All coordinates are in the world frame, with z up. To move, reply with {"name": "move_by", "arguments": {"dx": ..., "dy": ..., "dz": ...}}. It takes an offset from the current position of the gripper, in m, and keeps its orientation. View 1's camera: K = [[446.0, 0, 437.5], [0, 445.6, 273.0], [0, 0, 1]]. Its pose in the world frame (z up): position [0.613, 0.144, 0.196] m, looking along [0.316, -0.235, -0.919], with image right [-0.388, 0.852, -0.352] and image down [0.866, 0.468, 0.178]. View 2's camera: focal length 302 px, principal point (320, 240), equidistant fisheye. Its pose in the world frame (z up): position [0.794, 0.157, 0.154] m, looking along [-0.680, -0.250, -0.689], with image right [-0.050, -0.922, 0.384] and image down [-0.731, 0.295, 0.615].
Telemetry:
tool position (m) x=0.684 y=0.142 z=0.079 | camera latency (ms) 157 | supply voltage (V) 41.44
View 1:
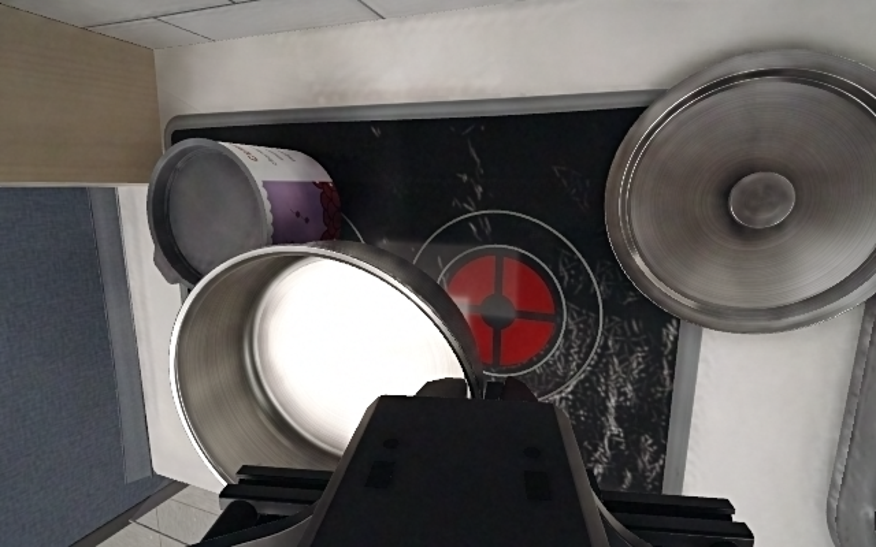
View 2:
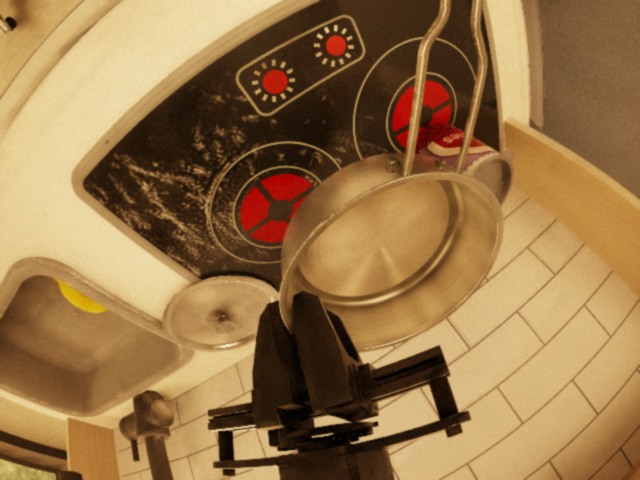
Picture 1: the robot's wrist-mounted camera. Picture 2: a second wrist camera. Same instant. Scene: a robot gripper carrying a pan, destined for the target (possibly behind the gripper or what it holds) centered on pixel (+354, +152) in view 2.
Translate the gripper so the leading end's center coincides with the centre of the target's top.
{"name": "move_by", "arguments": {"dx": 0.010, "dy": -0.022, "dz": -0.065}}

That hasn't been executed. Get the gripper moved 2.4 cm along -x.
{"name": "move_by", "arguments": {"dx": -0.024, "dy": 0.000, "dz": 0.000}}
